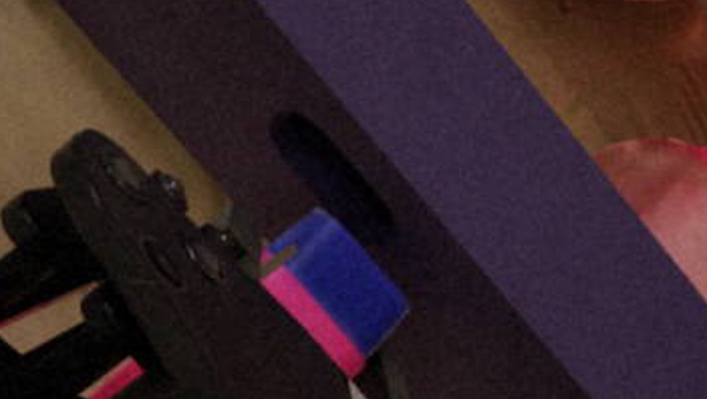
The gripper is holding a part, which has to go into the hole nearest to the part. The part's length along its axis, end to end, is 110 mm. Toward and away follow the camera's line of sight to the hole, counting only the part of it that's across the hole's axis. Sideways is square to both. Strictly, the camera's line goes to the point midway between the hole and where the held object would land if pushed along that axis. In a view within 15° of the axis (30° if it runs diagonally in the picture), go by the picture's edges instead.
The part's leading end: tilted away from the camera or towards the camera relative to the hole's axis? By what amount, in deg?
14.2° towards
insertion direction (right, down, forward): [0.65, -0.65, 0.39]
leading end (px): [362, 259]
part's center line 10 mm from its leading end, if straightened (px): [323, 300]
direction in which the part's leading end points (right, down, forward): [0.72, -0.68, 0.15]
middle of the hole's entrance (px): [332, 181]
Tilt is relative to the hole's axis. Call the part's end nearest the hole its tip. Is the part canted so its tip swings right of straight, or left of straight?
Right
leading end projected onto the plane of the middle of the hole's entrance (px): [386, 235]
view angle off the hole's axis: 62.2°
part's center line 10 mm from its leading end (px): [319, 301]
